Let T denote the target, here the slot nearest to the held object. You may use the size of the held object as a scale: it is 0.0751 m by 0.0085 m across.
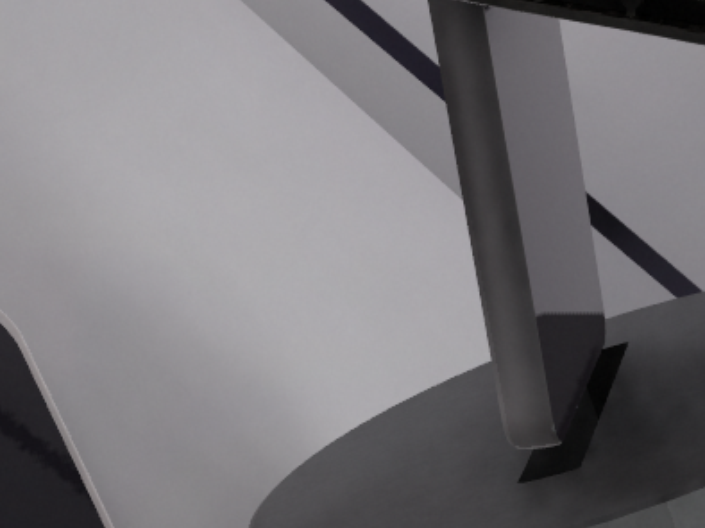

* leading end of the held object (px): (563, 394)
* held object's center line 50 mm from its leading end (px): (520, 133)
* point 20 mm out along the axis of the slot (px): (543, 308)
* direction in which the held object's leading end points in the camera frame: [0.24, 0.93, 0.28]
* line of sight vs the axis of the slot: 75°
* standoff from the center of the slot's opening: 3.0 mm
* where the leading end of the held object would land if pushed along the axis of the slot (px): (568, 408)

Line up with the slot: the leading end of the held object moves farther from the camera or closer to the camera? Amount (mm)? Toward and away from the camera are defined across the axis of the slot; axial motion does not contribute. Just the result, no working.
closer, 0.4 mm

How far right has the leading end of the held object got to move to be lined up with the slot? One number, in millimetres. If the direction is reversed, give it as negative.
1.9

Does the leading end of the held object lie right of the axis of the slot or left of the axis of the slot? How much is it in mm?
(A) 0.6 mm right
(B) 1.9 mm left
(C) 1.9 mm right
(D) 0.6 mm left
B

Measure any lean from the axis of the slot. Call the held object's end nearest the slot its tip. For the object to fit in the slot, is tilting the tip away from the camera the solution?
No

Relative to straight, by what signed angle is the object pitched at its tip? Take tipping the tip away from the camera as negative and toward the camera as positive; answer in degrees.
-2°

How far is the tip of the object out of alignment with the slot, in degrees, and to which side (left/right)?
10 degrees, left

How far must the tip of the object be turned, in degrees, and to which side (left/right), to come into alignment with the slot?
10 degrees, right
